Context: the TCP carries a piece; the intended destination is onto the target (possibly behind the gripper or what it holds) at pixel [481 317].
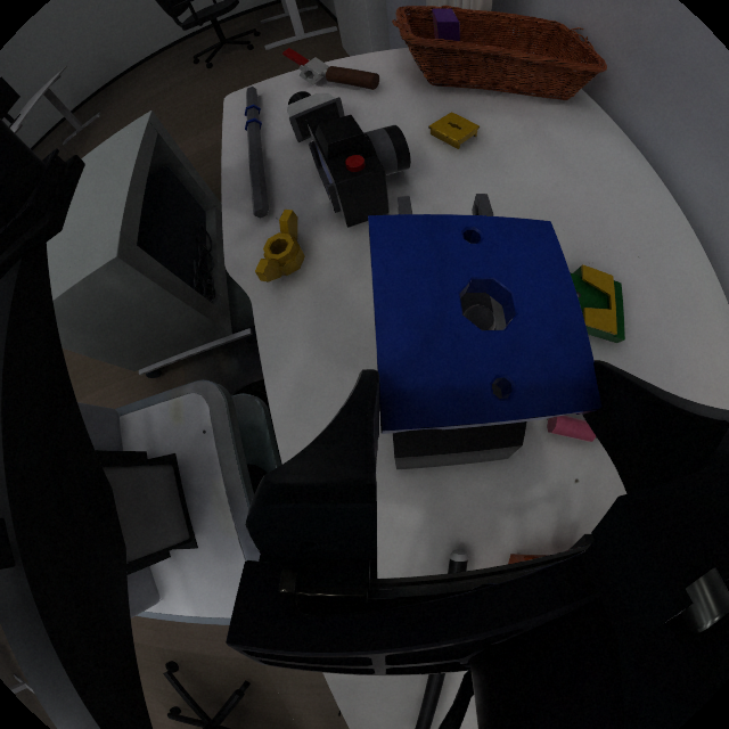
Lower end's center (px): [479, 316]
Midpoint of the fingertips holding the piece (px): [492, 384]
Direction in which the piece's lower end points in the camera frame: [0.03, 0.28, 0.96]
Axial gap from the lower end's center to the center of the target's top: 11.2 mm
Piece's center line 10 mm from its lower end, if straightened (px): [485, 307]
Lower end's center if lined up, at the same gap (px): [486, 308]
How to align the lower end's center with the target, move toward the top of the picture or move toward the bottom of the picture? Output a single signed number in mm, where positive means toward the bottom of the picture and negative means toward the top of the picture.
-3.6
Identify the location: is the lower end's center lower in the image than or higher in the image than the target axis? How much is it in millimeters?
Lower, 3.6 mm
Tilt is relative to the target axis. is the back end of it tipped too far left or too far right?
right
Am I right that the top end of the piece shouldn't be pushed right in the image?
Yes
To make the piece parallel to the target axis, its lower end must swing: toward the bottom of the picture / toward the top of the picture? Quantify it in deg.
Up, 4 degrees
